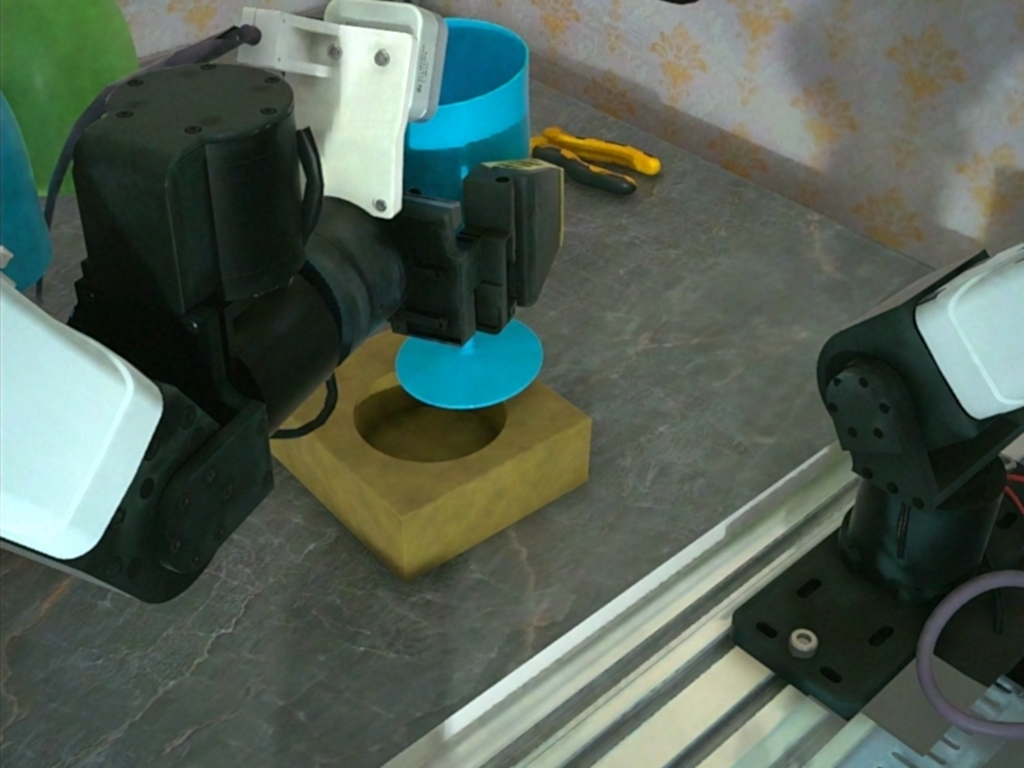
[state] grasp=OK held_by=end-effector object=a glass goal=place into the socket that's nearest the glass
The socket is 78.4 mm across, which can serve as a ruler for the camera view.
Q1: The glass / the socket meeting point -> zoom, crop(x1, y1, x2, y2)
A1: crop(130, 0, 660, 530)
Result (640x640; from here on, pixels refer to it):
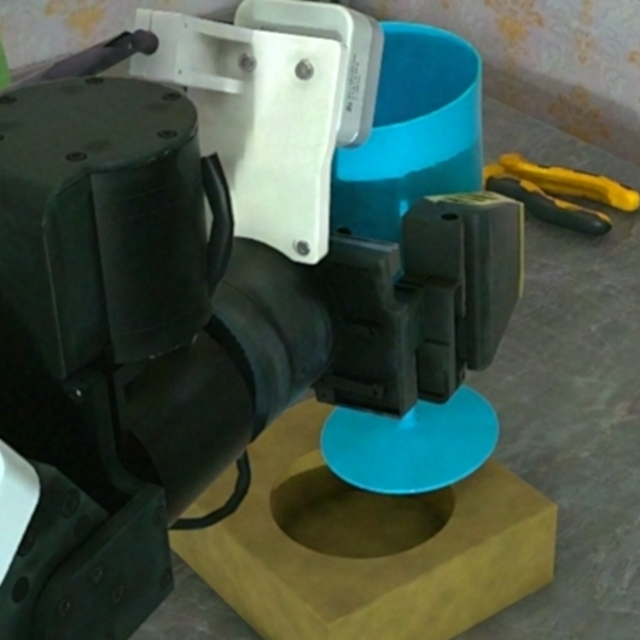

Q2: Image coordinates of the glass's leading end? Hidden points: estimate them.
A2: (409, 434)

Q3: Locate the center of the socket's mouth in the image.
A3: (363, 497)

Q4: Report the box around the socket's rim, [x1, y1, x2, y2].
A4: [269, 441, 455, 558]

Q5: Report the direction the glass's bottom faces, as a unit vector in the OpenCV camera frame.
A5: [0.07, 0.75, 0.65]

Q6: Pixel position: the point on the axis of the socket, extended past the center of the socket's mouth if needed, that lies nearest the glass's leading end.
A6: (361, 462)

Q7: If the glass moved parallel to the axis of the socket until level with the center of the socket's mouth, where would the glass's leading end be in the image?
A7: (409, 468)

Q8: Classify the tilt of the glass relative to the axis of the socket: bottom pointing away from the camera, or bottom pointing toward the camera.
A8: away

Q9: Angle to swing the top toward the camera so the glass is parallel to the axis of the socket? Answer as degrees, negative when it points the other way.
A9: -3

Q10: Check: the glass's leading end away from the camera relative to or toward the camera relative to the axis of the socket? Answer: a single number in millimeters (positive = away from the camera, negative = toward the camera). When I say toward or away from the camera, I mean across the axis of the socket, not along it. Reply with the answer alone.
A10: +19

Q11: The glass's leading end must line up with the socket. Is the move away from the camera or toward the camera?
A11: toward
